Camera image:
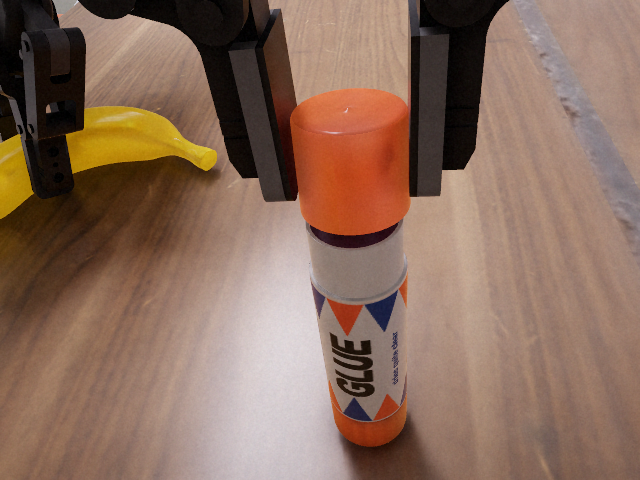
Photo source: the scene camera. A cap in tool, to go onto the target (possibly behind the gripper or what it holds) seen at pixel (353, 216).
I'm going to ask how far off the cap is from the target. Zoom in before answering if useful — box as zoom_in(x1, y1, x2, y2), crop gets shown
zoom_in(250, 70, 500, 320)
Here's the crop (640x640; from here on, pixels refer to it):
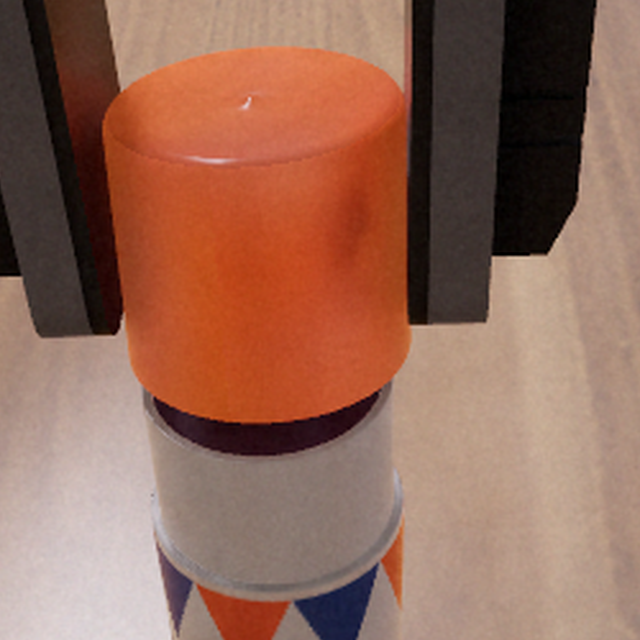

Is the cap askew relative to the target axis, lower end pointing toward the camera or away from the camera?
Toward

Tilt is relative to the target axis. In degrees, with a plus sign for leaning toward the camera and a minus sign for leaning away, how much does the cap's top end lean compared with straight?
-6°

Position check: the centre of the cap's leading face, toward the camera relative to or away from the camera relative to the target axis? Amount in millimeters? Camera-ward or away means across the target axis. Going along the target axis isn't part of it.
0 mm

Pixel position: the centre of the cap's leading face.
[268, 341]

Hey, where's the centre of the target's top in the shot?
[265, 374]

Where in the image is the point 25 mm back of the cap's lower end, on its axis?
[251, 96]

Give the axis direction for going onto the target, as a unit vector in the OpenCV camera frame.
[0.10, 0.73, 0.67]

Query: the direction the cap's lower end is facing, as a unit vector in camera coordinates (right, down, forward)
[0.10, 0.80, 0.59]

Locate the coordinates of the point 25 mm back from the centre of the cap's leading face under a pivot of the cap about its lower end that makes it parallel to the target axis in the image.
[251, 111]

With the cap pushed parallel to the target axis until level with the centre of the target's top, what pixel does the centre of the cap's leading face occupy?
[271, 372]
